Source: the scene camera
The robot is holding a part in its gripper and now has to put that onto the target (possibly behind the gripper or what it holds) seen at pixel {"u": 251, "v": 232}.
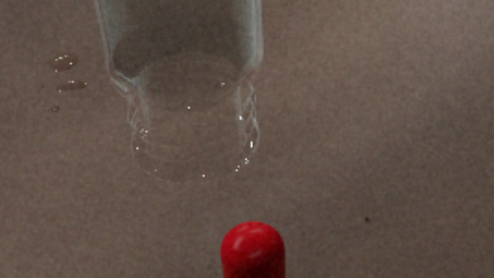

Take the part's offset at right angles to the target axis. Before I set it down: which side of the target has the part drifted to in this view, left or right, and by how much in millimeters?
Left, 8.4 millimeters

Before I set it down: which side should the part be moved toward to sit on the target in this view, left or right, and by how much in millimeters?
Right, 8.4 millimeters

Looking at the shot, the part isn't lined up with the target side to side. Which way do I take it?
Right

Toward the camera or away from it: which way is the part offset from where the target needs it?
Away
